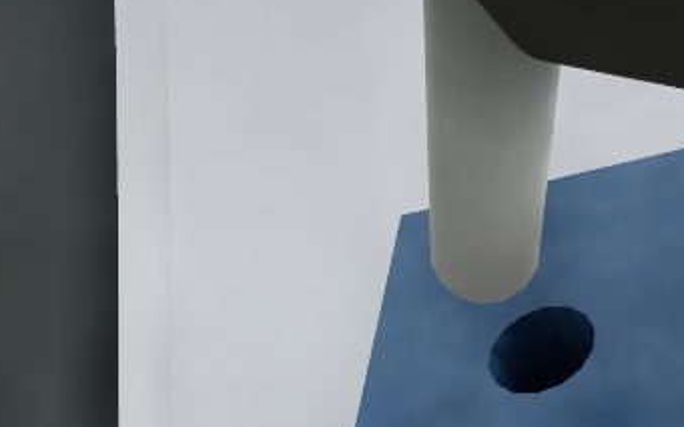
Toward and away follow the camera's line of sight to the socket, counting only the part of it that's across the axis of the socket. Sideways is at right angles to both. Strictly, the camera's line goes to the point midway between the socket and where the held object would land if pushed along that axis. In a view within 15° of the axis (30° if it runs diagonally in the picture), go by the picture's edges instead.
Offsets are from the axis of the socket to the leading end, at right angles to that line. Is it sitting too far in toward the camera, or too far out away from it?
Too far out away from it
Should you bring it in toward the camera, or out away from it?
In toward the camera
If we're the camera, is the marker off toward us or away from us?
away from us
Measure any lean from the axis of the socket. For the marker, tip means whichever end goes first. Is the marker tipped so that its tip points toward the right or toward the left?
Its tip points toward the left.
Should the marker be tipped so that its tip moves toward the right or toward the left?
Its tip should move toward the right.
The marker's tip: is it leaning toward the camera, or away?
away
